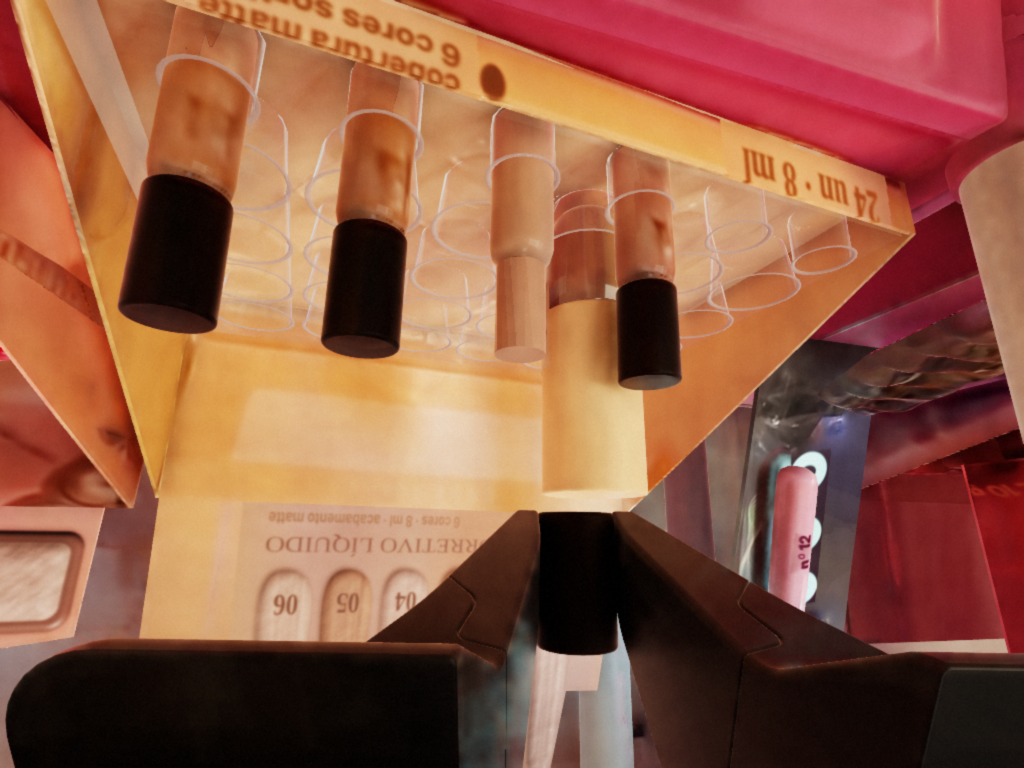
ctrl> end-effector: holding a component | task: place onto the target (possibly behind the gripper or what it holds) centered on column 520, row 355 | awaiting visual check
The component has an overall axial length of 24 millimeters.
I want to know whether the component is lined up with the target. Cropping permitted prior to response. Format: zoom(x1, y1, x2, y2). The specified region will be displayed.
zoom(410, 200, 830, 620)
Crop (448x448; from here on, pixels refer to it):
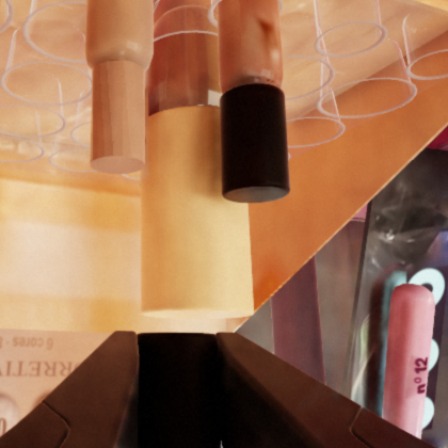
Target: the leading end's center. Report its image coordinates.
(176, 333)
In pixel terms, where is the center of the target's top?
(117, 165)
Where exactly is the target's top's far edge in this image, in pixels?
(118, 174)
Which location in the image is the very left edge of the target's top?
(89, 165)
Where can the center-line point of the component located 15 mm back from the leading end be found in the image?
(177, 422)
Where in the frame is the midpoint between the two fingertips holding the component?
(168, 359)
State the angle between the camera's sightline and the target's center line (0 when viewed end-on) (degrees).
70.9°
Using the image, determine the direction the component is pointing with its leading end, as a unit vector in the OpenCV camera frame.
[0.01, -0.96, 0.27]
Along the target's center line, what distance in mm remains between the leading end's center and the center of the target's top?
32.6 mm
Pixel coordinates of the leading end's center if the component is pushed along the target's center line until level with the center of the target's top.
(173, 163)
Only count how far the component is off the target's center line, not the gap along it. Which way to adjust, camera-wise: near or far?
Far.
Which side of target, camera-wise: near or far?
Near.
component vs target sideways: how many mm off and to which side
11.0 mm, right
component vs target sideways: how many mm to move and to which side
11.0 mm, left
